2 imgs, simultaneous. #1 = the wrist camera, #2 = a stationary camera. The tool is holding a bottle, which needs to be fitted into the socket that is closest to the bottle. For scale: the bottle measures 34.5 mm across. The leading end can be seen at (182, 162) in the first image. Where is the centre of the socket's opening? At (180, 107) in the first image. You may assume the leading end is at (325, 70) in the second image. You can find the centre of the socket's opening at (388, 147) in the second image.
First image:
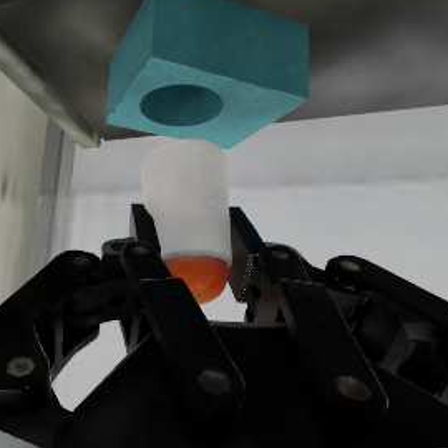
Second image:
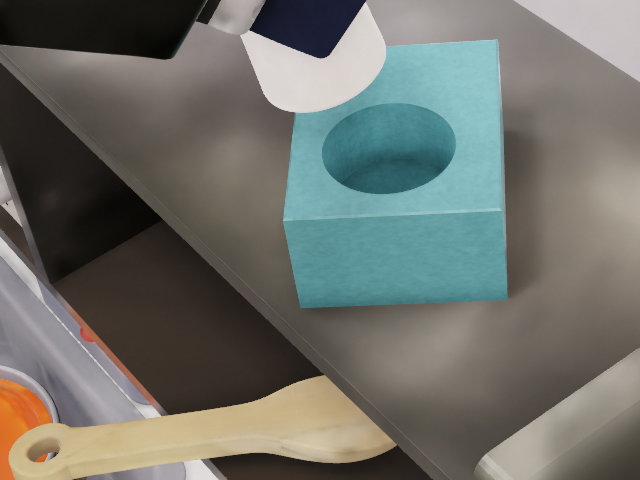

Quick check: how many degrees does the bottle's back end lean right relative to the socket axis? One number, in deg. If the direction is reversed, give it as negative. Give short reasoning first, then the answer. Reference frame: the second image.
Leading end at (325, 70)
10 mm back along its center line: (312, 41)
If it were straight, that would be at (320, 40)
The difference has a component of 7.9 px left
At about 3.85 px/mm, that's 7.9 / 3.85 = 2.1 mm
Its back end leans asin(2.1 / 10) = 12° that way, so its leading end points right
So: -12
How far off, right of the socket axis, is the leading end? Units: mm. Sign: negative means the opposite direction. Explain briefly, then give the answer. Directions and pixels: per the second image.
Leading end at (325, 70), socket at (388, 147)
Gap along the axis ≈ 32.1 mm
Pushed straight in, it lands at (339, 160)
Its miss has a component of 50.2 px left
Scale that way ≈ 3.6 px/mm
Offset = 50.2 / 3.6 = 13.9 mm
So: -13.9
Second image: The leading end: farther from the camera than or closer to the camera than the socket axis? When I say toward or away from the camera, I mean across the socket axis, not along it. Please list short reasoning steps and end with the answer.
The second image: leading end at (325, 70), socket at (388, 147)
The first image: leading end at (182, 162), socket at (180, 107)
Let g be the gap along the axis, d the offset away from the second image's camera, and s the offset to the right in the second image
s ≈ -14.0 mm
In the second image it looks 22.2 mm out along the axis: 0.75 g + 0.67 d + 0.01 s = 22.2
In the first image it looks 2.0 mm across the axis (right is positive): 0.95 d - 0.3 s = 2.0
Solving: g = 31.9 mm, d = -2.3 mm
So: Closer
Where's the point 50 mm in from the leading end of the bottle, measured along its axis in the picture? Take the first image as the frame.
(189, 279)
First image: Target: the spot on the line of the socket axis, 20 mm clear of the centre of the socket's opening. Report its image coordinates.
(178, 148)
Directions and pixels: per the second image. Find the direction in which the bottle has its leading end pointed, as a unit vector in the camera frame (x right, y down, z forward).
[0.33, 0.68, 0.66]
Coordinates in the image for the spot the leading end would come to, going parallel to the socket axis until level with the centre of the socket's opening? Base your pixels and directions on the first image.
(186, 90)
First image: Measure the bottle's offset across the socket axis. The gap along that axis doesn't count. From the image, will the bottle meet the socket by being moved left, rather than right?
Yes
